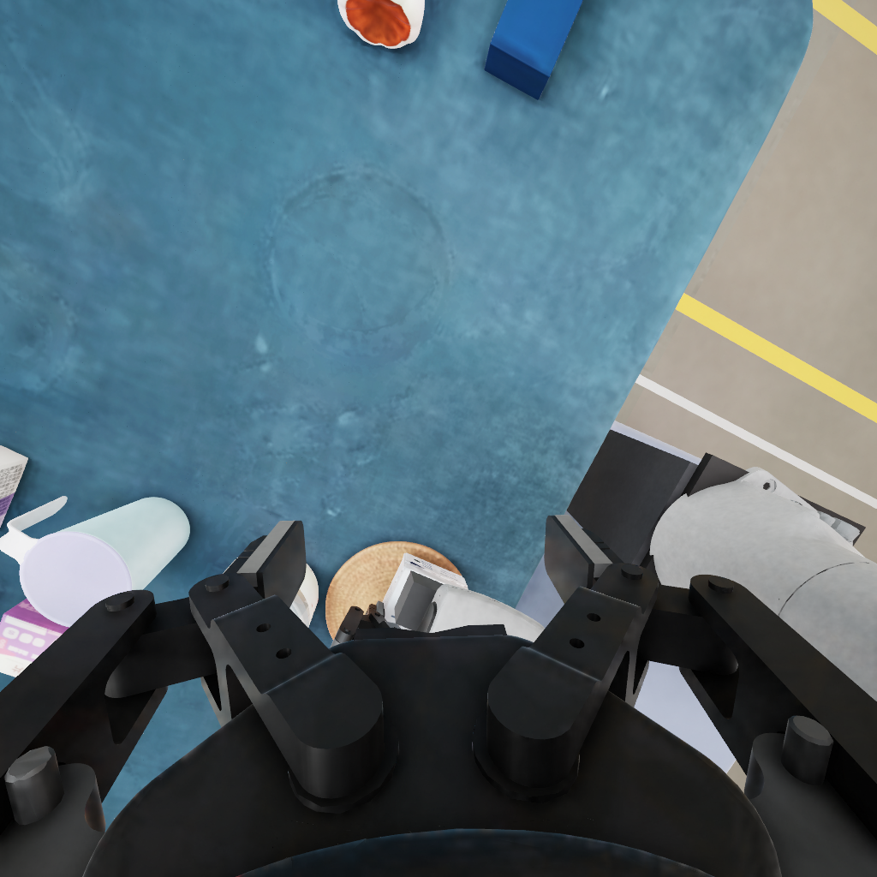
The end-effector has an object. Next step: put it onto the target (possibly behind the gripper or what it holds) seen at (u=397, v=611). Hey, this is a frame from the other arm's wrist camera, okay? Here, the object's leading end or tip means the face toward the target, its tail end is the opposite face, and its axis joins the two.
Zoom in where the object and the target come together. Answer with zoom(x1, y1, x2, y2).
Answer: zoom(230, 400, 580, 750)
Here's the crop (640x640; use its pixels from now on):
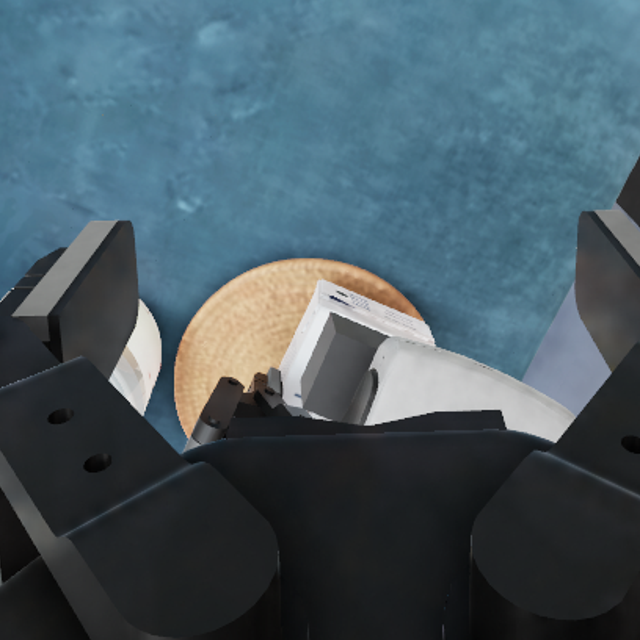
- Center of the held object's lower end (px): [332, 386]
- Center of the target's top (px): [306, 386]
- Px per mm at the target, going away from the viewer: 1.5
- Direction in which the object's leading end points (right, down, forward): [-0.07, -0.08, 0.99]
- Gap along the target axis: 24.7 mm
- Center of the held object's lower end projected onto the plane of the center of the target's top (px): [333, 360]
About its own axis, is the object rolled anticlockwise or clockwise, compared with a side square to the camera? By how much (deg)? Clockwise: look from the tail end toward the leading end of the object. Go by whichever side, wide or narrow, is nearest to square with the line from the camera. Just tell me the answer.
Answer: 26.0 degrees clockwise
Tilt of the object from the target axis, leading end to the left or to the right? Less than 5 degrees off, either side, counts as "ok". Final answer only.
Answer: ok
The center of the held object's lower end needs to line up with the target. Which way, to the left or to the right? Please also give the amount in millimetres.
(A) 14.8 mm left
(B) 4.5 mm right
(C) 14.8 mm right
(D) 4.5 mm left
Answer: A
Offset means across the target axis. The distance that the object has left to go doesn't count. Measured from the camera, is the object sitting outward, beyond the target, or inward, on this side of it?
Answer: Inward
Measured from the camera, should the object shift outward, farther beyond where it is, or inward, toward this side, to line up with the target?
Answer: Outward
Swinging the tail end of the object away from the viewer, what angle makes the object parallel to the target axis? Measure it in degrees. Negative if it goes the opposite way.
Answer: 7.5
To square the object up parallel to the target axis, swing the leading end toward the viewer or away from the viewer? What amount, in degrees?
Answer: 7.5 degrees toward
